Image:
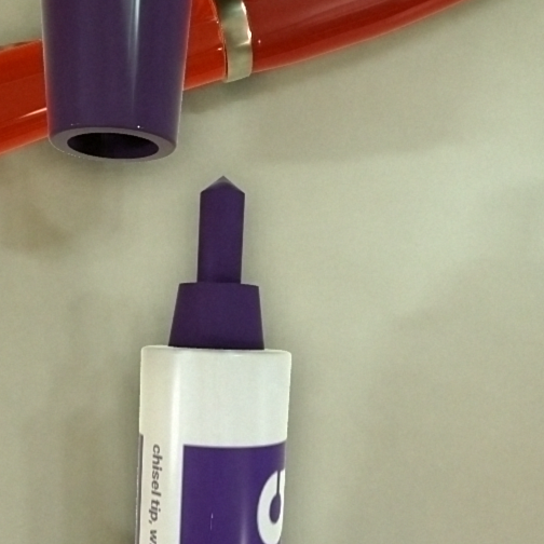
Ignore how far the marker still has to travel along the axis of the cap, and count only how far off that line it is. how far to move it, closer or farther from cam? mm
farther, 8.7 mm
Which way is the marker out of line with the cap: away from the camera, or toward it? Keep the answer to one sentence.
It is out of line toward the camera.
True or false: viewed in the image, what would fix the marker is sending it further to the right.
False
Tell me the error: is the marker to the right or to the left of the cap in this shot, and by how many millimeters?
To the right, 12.8 millimeters
